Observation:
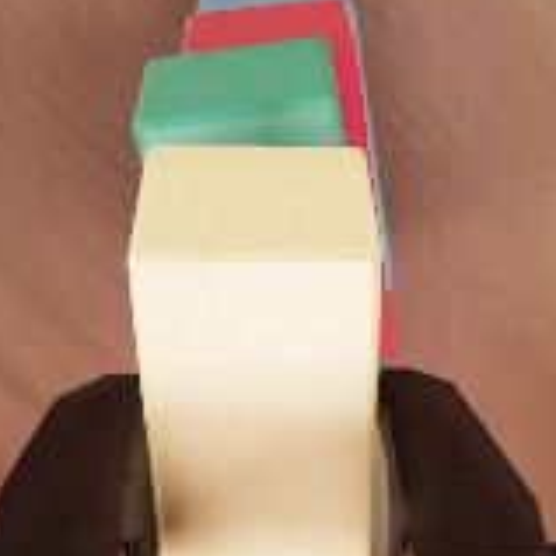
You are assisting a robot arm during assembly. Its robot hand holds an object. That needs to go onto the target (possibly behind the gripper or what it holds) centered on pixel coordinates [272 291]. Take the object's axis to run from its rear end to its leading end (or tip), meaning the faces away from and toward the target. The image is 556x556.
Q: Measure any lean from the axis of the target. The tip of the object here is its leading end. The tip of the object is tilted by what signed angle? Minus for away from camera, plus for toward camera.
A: +4°

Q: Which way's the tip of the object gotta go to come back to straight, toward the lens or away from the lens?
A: Away

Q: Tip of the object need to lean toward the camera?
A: No

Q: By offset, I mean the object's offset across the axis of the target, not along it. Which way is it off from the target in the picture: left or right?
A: Left

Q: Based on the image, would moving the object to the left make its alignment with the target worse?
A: Yes

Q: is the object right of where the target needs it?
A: no

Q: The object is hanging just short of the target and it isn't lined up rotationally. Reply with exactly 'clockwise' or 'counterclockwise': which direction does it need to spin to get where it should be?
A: counterclockwise
